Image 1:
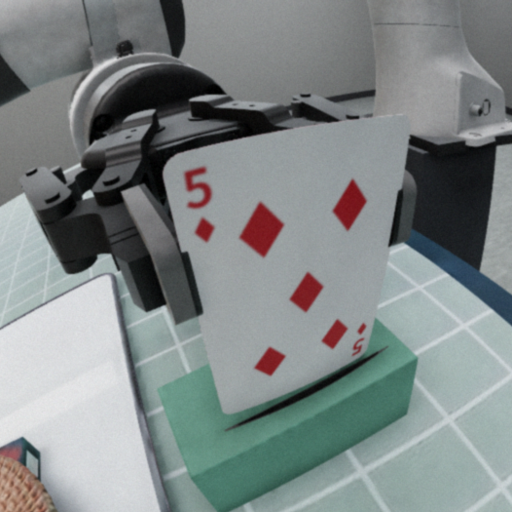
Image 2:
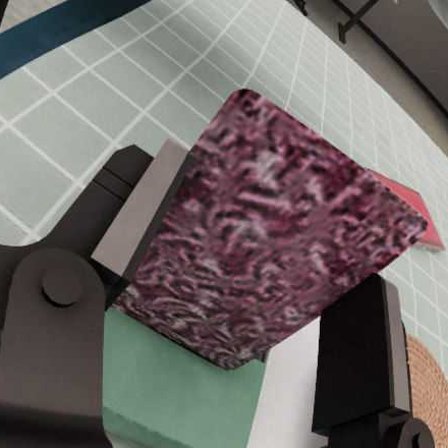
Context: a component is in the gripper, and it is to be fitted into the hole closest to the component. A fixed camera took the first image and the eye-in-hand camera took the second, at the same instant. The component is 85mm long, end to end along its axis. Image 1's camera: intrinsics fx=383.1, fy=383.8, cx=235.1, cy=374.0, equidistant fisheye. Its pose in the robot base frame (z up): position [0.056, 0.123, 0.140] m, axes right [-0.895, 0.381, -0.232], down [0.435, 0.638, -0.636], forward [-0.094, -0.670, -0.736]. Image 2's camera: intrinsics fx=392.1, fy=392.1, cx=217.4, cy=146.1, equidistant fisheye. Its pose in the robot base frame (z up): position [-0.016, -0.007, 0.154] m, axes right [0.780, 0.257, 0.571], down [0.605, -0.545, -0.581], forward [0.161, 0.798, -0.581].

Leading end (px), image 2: (162, 335)
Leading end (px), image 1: (300, 385)
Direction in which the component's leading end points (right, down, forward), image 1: [0.10, 0.57, 0.81]
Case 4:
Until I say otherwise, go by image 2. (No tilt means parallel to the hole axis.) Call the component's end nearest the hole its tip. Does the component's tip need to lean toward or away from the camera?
It needs to lean away from the camera.
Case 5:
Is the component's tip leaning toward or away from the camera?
It's leaning toward the camera.
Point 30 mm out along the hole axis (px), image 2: (201, 299)
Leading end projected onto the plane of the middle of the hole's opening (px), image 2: (159, 336)
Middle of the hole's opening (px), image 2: (152, 325)
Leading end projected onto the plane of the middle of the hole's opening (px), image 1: (301, 389)
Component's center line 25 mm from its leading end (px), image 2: (200, 302)
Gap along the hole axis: 2.2 mm
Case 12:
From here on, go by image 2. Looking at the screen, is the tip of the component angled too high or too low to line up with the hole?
Too low
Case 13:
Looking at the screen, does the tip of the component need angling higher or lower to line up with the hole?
Higher
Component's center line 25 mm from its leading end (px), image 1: (303, 336)
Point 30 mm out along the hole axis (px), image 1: (305, 324)
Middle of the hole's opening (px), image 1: (313, 389)
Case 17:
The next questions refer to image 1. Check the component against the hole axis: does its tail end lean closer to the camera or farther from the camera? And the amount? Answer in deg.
6 degrees closer
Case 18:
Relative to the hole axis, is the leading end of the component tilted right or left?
Left
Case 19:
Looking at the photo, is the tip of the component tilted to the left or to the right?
To the left.
